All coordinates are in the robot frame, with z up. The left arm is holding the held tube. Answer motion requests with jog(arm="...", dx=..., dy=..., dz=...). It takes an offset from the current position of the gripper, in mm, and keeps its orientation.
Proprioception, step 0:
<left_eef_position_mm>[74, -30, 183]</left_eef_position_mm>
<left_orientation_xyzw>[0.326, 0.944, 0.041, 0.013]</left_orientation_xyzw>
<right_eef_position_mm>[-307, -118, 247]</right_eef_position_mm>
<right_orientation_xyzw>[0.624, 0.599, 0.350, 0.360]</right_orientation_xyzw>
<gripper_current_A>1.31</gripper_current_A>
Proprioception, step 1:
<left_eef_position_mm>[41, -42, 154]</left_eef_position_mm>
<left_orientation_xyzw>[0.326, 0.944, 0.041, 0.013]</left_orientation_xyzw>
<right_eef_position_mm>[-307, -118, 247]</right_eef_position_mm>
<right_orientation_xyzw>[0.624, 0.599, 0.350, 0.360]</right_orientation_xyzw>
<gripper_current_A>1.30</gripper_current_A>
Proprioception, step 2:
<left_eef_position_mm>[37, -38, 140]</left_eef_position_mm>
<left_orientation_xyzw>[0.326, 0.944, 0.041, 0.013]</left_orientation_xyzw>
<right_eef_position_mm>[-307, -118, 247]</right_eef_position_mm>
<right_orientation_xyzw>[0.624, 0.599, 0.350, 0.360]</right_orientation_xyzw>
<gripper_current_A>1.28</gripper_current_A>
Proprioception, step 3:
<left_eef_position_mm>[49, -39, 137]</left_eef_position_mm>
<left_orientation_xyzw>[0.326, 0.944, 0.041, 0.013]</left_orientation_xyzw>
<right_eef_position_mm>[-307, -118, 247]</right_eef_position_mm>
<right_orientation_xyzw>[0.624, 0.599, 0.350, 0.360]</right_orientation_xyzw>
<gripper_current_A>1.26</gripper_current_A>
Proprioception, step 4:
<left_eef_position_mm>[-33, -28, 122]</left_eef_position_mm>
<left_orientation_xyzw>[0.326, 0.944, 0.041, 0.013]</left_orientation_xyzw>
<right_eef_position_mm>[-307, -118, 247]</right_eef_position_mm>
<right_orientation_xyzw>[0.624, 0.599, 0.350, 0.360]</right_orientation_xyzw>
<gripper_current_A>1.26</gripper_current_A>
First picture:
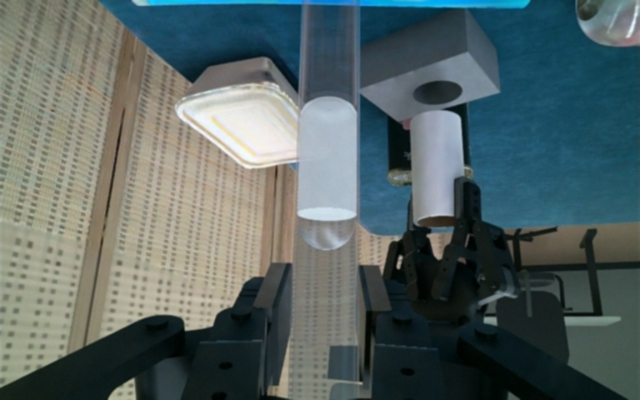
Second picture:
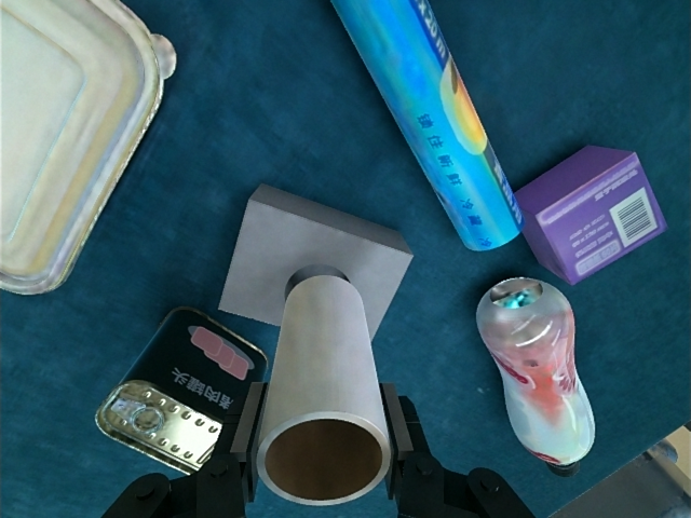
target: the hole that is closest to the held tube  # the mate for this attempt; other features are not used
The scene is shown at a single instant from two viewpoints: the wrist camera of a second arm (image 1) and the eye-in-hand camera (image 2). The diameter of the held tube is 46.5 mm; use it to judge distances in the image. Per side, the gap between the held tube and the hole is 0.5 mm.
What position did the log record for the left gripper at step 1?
[41, -42, 154]
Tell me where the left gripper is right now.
[-33, -28, 122]
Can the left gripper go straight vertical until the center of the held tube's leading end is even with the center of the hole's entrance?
jog(arm="left", dx=0, dy=0, dz=-35)
